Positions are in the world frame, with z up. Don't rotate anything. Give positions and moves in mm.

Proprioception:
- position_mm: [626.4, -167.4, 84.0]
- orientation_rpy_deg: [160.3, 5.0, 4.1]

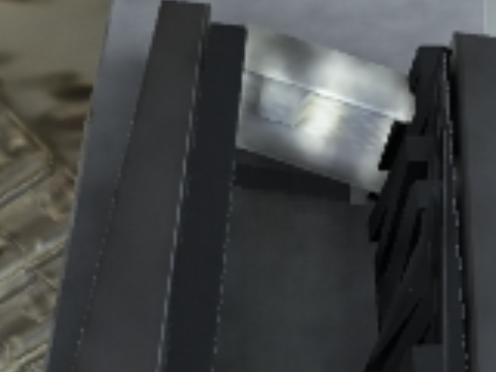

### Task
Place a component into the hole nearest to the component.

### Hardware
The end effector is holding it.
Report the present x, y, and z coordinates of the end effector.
[626.4, -167.4, 84.0]
